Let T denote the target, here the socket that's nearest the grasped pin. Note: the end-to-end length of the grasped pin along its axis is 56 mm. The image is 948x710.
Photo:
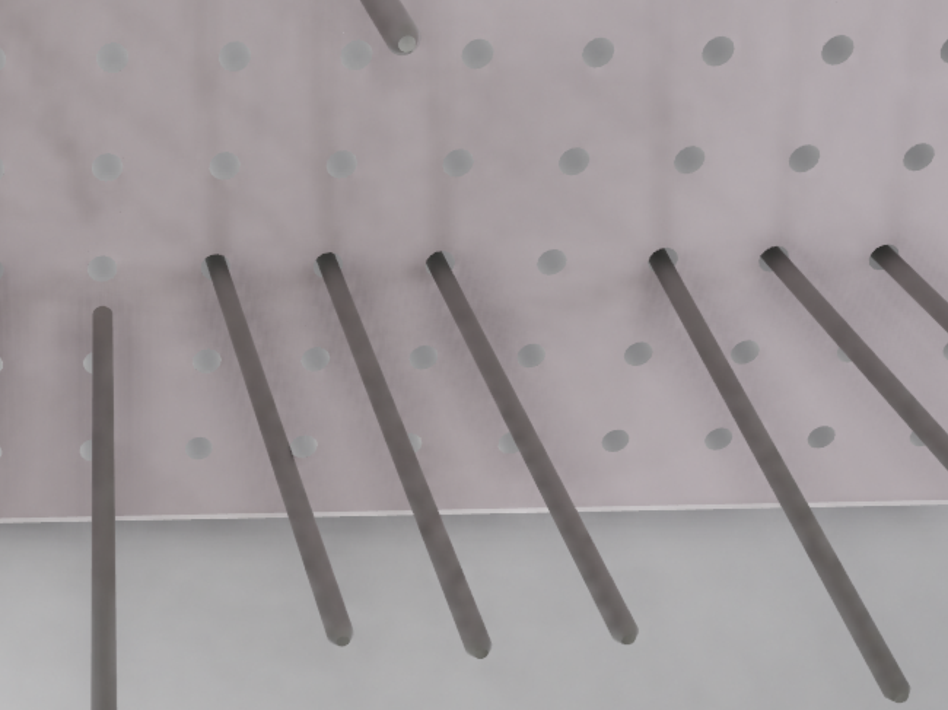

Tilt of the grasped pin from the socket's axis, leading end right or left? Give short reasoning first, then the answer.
Leading end at [102, 309]
30 mm back along its center line: [103, 590]
If it were straight, that would be at [132, 539]
The difference has a component of 35.7 px left
At about 14.72 px/mm, that's 35.7 / 14.72 = 2.4 mm
Its rear end leans asin(2.4 / 30) = 5° that way, so its leading end points right
=> right
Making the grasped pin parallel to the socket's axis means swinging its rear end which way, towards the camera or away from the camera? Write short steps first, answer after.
If it were straight, the grasped pin would be seen about 31° from end-on
It's seen about 40° from end-on
Its rear end leans 40 - 31 = 9° away from the camera, so its leading end points towards the camera
=> towards
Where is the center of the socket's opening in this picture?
[102, 268]
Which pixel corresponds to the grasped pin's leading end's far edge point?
[103, 317]
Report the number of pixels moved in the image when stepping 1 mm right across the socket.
11.5
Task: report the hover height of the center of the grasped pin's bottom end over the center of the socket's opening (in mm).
6.9 mm
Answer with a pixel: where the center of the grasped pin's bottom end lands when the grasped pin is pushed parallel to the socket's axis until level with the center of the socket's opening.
[97, 268]
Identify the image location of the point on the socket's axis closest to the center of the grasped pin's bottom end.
[107, 309]
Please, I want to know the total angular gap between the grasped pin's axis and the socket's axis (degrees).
10°
